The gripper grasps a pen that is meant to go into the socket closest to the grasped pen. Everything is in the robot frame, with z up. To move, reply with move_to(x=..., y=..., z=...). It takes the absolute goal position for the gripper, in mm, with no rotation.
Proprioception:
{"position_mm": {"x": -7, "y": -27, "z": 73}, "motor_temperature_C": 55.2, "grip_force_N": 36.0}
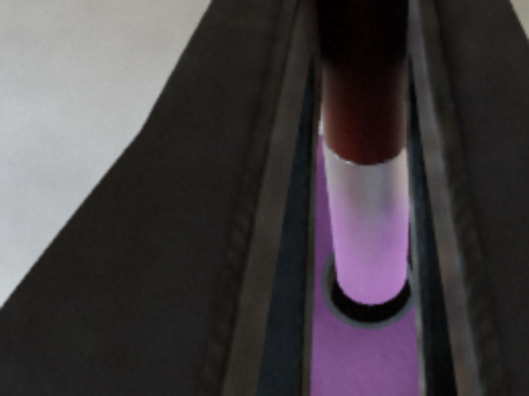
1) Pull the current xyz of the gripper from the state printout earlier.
{"x": -7, "y": -27, "z": 73}
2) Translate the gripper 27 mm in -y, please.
move_to(x=-7, y=-54, z=73)
